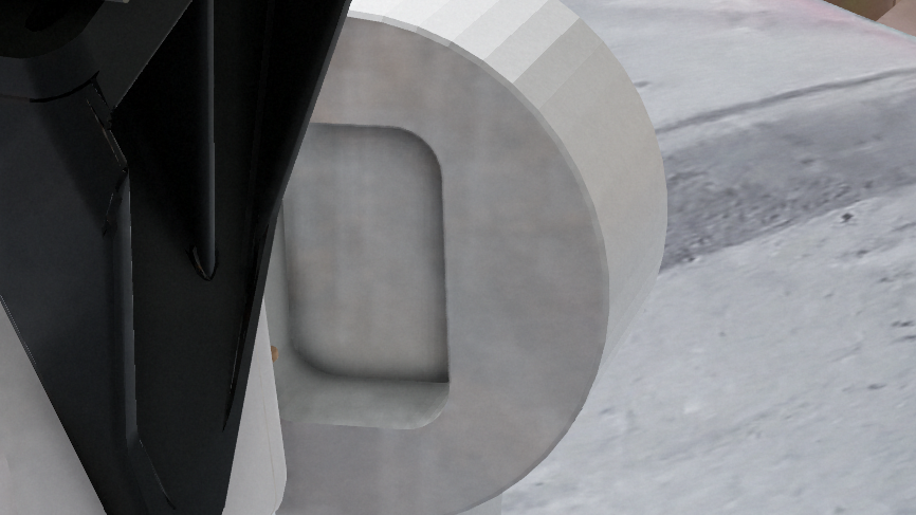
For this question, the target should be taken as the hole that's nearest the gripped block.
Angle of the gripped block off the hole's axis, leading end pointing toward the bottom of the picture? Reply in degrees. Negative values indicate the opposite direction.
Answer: -9
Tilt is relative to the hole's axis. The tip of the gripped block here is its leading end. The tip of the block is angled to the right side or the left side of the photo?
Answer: It is angled to the right side.
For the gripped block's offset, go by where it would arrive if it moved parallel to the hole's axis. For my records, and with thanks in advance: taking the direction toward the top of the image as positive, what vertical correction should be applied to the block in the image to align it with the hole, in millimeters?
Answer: -5 mm
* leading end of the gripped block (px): (255, 302)
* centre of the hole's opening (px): (342, 277)
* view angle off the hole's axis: 26°
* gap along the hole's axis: 26 mm
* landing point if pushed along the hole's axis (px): (320, 240)
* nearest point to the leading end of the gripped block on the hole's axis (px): (278, 341)
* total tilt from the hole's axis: 16°
